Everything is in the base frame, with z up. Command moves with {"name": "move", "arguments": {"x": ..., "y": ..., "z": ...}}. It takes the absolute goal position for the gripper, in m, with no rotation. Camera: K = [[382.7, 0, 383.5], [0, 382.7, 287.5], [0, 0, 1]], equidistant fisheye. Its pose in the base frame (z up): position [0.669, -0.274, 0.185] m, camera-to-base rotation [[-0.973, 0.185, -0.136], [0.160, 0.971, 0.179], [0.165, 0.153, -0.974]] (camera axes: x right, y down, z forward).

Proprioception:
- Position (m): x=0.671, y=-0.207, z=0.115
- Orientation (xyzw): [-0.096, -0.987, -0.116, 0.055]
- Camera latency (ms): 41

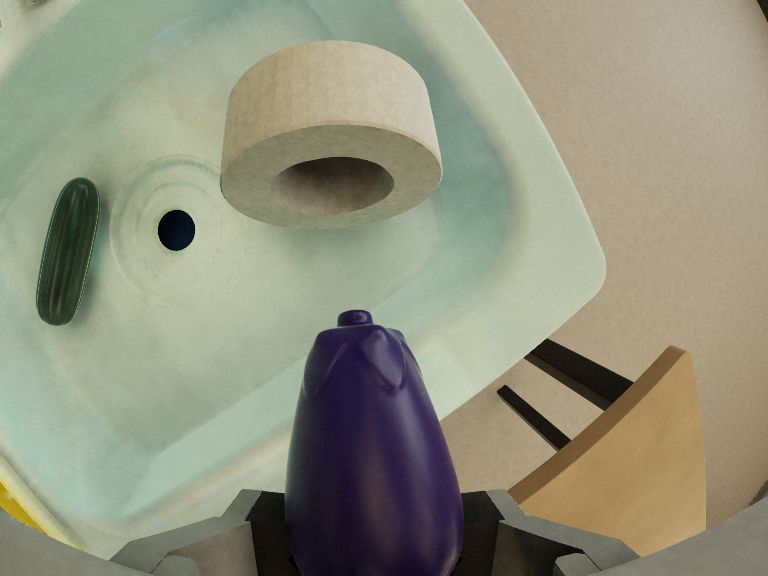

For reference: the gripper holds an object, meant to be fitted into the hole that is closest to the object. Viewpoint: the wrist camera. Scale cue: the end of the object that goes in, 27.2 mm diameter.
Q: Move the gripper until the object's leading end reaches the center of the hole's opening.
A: {"name": "move", "arguments": {"x": 0.671, "y": -0.233, "z": 0.101}}
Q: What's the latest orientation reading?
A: [-0.096, -0.987, -0.116, 0.055]
